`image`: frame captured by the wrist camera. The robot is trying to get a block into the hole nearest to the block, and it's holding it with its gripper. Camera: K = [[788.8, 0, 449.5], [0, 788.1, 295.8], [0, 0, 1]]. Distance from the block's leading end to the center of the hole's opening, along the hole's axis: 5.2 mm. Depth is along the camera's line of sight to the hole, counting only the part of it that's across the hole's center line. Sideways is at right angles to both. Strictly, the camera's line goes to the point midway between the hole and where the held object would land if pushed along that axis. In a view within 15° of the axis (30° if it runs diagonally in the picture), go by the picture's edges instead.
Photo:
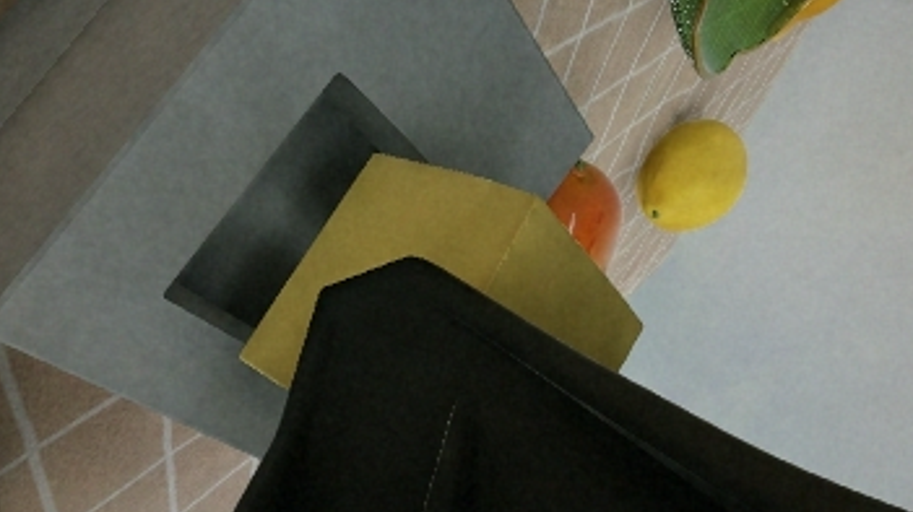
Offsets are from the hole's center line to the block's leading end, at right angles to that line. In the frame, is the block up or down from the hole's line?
It's down from the line in the frame.
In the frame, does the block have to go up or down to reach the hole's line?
It has to go up in the frame.
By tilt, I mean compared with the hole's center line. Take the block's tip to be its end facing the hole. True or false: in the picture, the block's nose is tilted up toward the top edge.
False
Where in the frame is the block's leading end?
(378, 305)
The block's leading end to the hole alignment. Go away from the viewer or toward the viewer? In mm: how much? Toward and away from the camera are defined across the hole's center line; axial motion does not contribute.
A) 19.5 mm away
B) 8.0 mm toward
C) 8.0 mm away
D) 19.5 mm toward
B
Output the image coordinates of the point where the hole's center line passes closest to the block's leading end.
(359, 264)
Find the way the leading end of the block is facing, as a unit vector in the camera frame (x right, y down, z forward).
[-0.69, -0.27, 0.67]
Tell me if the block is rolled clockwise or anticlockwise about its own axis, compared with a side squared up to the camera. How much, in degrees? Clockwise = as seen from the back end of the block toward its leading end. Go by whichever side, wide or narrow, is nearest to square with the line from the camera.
11 deg clockwise
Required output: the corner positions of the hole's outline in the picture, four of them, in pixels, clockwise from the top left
(342, 65), (479, 218), (339, 402), (160, 294)
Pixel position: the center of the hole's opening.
(341, 251)
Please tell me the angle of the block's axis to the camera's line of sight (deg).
43
